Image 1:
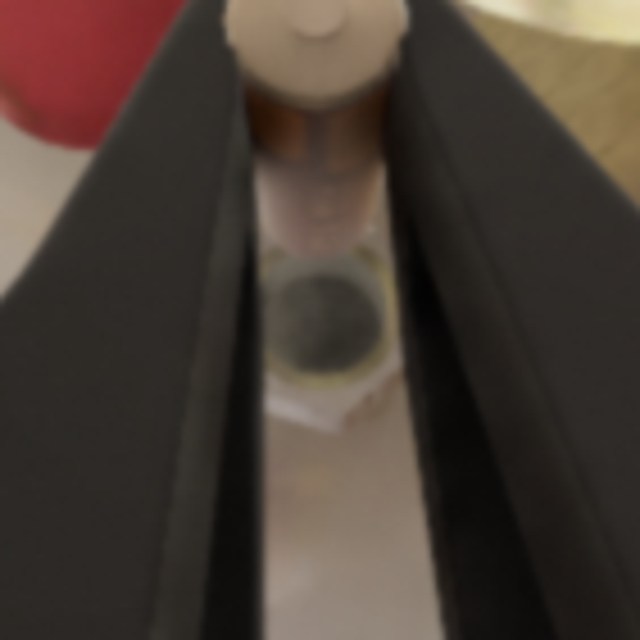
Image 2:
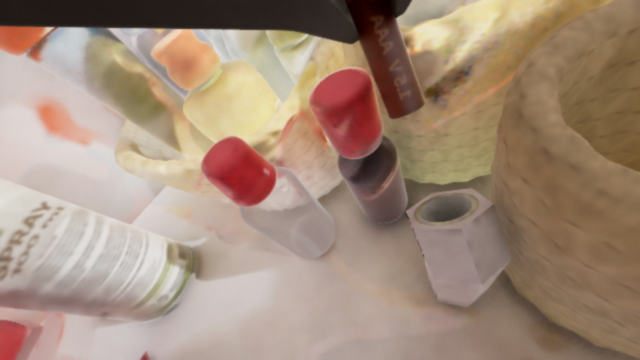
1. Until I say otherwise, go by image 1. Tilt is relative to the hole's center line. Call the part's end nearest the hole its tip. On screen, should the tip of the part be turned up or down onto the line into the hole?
down
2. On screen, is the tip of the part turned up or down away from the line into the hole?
up
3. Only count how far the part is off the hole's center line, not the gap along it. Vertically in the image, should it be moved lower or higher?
Lower
